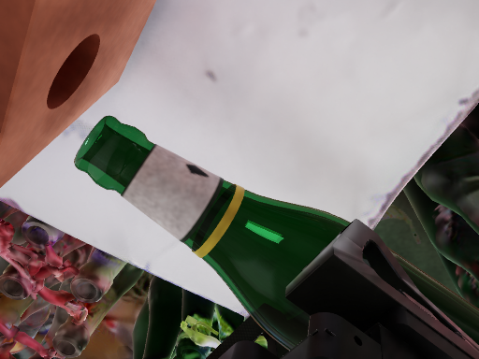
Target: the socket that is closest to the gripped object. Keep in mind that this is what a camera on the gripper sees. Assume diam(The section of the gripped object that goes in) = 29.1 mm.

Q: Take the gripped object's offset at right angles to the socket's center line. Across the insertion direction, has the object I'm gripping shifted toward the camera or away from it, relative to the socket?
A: It has shifted away from the camera.
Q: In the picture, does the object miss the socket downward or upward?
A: It misses downward in the picture.
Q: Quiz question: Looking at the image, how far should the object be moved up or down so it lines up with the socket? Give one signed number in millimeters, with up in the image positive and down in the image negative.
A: +19 mm
